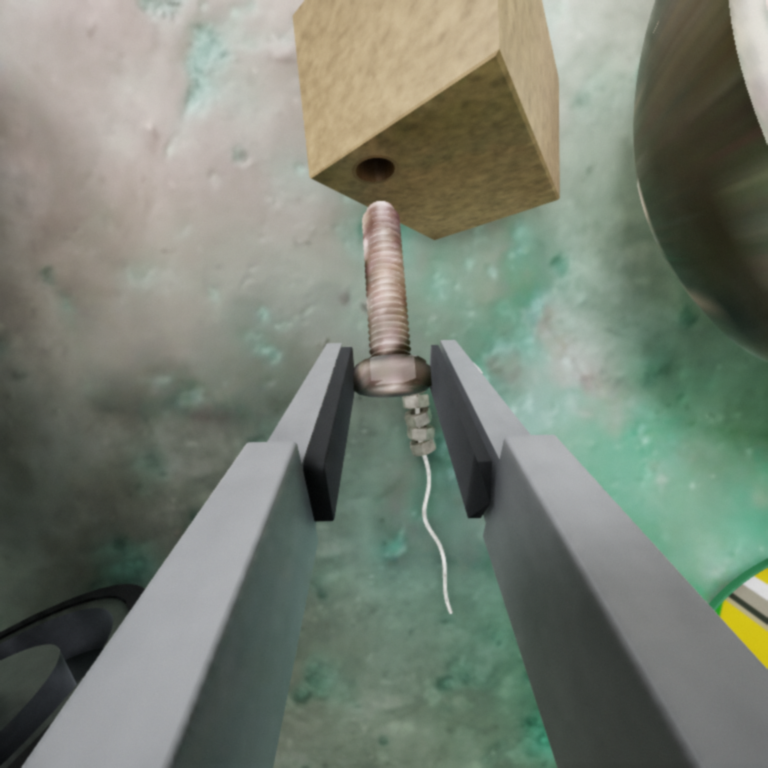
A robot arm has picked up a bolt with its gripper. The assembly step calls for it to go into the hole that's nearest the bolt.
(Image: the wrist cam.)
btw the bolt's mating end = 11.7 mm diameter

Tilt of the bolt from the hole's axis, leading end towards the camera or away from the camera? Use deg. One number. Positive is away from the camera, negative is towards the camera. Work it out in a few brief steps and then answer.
If it were straight, the bolt would be seen about 67° from end-on
It's seen about 47° from end-on
Its tail end leans 67 - 47 = 20° towards the camera, so its leading end points away from the camera
Answer: +20
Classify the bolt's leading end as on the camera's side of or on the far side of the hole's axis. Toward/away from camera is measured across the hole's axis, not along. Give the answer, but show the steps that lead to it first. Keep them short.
Leading end at (380, 212), hole at (375, 170)
Gap along the axis ≈ 14.3 mm
Pushed straight in, it lands at (376, 163)
Its miss has a component of 6.8 px towards the camera
Scale that way ≈ 1.95 px/mm
Offset = 6.8 / 1.95 = 3.5 mm
Answer: camera's side
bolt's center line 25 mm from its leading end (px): (385, 284)
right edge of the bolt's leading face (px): (396, 211)
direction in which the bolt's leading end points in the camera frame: [-0.06, -0.97, 0.22]
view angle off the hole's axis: 61 degrees
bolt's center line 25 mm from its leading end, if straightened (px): (386, 294)
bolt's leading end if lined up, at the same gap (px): (379, 217)
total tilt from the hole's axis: 20 degrees
